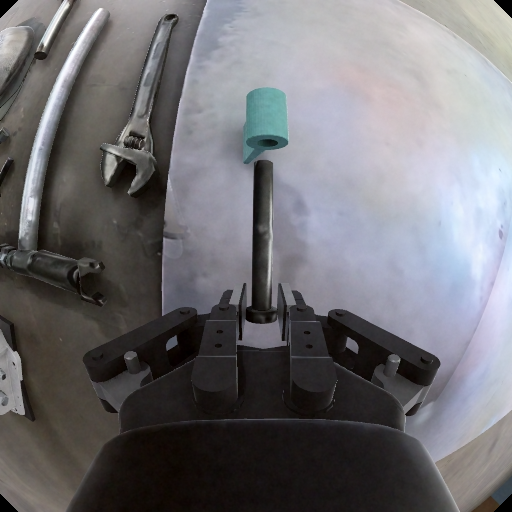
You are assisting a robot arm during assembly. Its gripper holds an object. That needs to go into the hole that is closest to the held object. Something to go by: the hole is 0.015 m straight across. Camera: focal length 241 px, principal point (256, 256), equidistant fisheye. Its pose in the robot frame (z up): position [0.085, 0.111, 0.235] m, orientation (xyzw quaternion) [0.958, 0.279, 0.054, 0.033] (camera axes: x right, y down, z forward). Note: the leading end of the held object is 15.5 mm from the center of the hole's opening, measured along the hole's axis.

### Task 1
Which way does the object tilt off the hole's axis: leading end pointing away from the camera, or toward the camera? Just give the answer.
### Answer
Away
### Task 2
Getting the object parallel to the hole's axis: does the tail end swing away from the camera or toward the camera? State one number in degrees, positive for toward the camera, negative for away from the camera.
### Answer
-4
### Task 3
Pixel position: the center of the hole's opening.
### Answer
(267, 143)
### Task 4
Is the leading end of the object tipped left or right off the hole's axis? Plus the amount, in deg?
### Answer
Right, 1 degree
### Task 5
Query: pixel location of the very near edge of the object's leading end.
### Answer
(263, 159)
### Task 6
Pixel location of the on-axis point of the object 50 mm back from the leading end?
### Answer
(262, 235)
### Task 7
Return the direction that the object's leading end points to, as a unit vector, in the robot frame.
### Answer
[-0.52, 0.85, -0.07]
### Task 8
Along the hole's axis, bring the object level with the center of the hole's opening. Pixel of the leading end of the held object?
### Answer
(263, 142)
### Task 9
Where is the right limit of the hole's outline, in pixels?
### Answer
(278, 143)
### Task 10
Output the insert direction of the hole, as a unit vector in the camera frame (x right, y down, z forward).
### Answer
[-0.01, -1.00, -0.09]
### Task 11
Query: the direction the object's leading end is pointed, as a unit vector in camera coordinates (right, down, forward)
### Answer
[0.01, -1.00, -0.03]
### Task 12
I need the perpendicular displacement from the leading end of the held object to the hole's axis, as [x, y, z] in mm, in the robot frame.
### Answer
[2.6, 1.7, -1.6]
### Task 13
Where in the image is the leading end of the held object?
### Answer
(263, 162)
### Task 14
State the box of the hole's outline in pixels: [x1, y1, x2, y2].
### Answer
[256, 139, 278, 146]
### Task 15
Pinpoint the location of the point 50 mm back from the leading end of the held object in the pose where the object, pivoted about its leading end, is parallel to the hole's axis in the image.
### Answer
(264, 235)
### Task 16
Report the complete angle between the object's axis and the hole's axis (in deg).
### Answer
4 degrees
